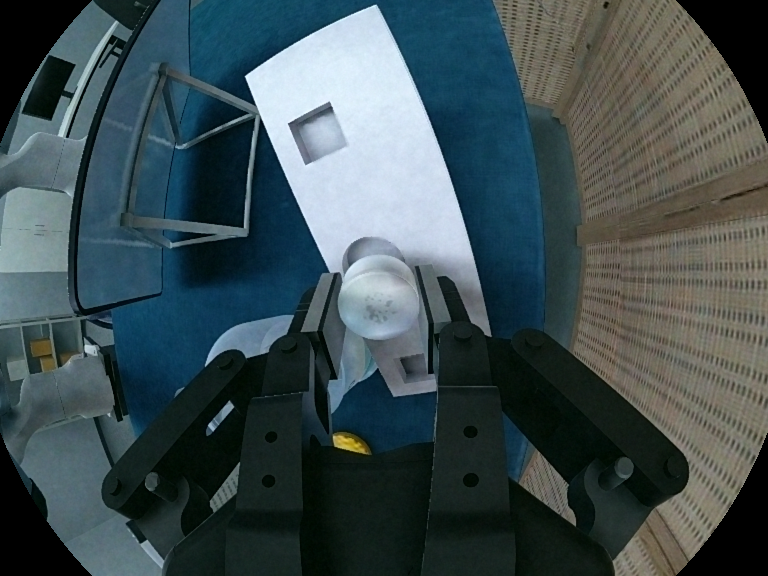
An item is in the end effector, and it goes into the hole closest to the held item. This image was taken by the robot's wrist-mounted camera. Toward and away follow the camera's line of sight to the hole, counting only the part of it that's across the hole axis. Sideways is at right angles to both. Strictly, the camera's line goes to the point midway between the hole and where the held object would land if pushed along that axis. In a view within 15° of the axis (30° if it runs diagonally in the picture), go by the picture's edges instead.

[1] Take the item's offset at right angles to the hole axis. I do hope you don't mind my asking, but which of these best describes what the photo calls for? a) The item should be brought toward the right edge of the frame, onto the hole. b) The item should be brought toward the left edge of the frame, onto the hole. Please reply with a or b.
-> b
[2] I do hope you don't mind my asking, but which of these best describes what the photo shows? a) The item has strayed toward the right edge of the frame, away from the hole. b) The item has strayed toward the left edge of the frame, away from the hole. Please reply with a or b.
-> a
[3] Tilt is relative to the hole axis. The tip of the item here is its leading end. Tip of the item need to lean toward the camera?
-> Yes
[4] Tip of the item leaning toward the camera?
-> No
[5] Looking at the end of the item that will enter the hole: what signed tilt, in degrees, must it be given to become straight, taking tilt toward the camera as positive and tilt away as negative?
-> 4°
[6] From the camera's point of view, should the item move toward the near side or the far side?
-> Toward the far side.
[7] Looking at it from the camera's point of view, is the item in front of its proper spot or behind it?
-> front
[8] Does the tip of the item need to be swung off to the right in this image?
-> Yes.
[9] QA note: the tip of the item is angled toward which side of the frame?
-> Left
